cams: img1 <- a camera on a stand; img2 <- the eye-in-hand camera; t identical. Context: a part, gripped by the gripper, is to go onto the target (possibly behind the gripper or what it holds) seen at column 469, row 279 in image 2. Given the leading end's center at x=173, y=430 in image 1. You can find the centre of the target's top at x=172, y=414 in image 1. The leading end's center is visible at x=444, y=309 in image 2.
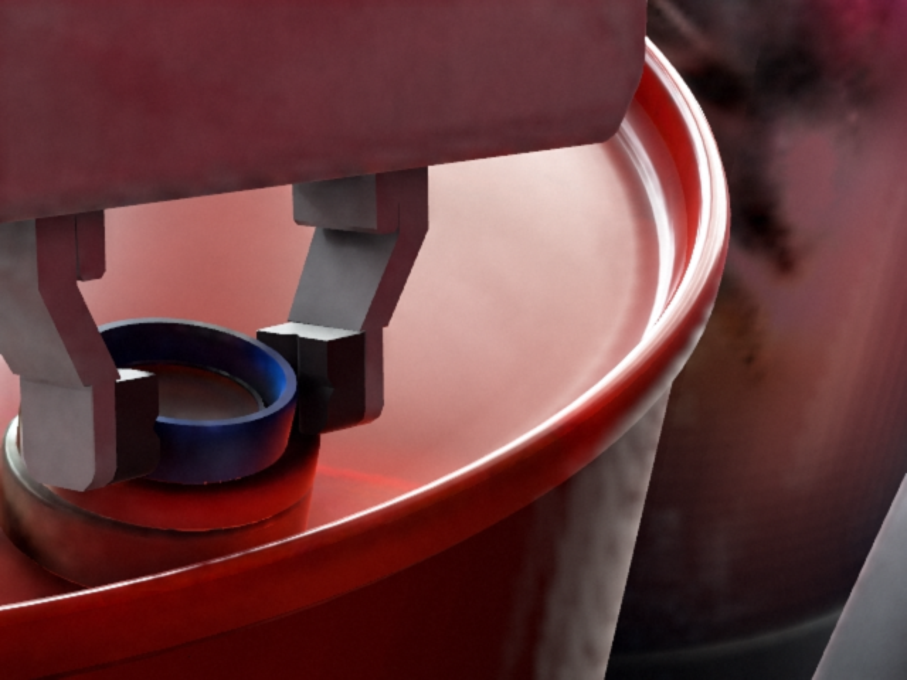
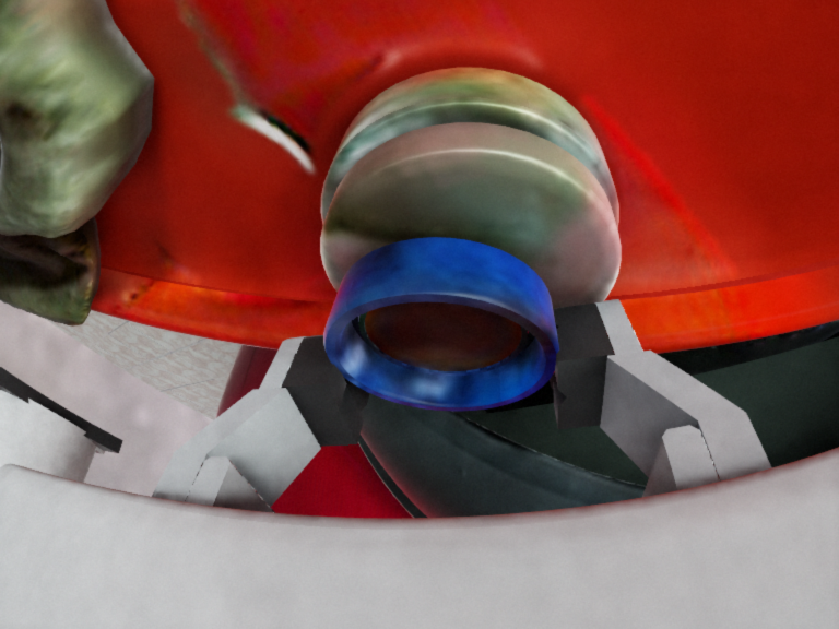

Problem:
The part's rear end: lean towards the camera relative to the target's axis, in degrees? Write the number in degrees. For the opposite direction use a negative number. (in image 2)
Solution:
0
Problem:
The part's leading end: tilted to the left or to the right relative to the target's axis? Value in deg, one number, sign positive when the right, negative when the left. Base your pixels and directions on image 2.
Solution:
0
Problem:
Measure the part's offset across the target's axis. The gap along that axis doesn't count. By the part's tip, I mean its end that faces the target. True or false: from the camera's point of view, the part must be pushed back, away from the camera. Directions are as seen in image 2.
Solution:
False
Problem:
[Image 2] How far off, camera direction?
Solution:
8 mm too far from the camera.
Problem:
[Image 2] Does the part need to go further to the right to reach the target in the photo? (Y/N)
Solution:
Y
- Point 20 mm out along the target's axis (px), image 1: x=185, y=314
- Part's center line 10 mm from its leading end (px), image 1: x=180, y=379
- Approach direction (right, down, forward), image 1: [-0.16, 0.89, 0.43]
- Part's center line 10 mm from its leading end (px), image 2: x=440, y=355
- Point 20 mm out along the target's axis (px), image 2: x=463, y=381
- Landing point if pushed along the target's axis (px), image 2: x=445, y=303
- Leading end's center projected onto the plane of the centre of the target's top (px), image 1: x=172, y=437
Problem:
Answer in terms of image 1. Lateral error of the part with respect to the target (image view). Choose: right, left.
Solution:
Right
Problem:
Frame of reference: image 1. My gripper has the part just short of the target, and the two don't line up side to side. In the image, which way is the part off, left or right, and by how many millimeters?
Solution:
Right, 1 mm
